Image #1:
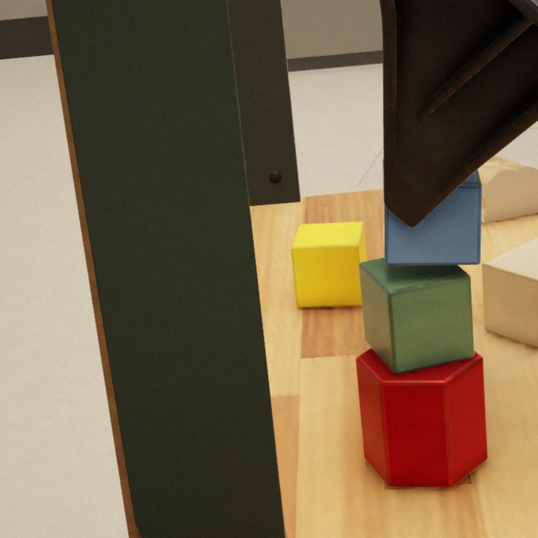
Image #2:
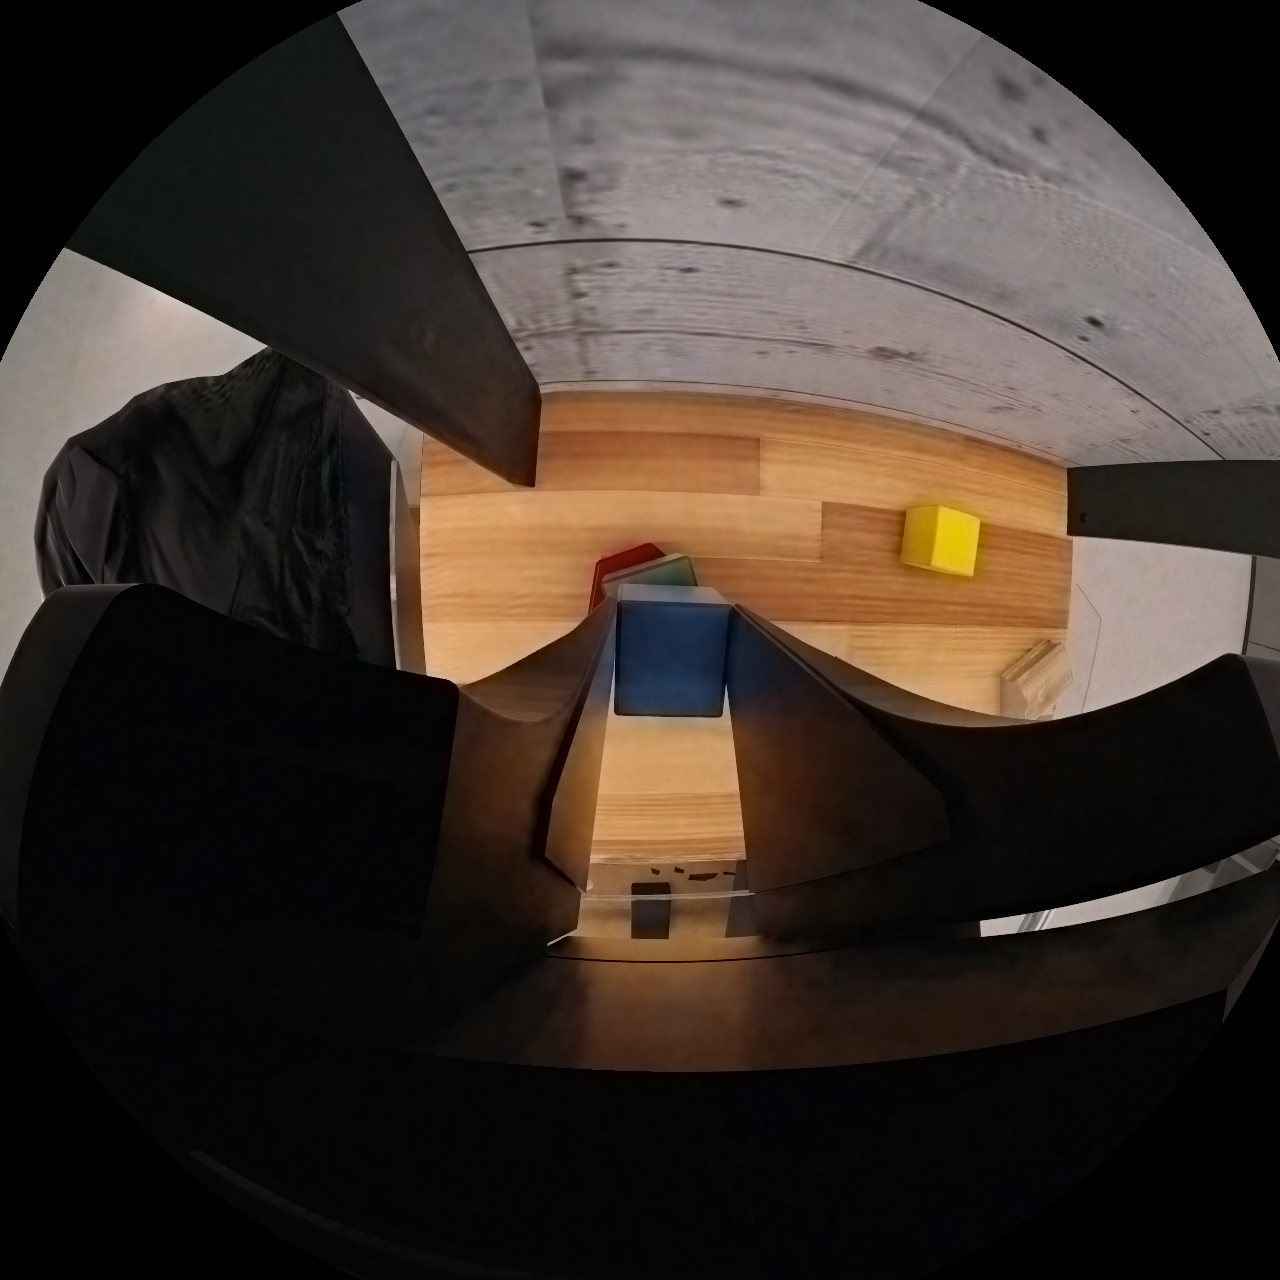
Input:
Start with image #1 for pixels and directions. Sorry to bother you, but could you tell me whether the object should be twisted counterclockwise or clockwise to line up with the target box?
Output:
Counterclockwise
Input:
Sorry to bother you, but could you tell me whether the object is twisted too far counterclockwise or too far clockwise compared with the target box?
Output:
Clockwise
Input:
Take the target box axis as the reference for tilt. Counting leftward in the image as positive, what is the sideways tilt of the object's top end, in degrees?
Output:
-4°
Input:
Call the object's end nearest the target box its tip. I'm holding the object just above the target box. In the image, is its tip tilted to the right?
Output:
No
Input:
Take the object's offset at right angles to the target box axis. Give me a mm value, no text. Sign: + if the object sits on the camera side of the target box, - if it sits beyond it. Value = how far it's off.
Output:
-2.0
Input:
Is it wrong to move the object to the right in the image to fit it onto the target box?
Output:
Yes
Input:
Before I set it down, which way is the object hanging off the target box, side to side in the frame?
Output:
Right
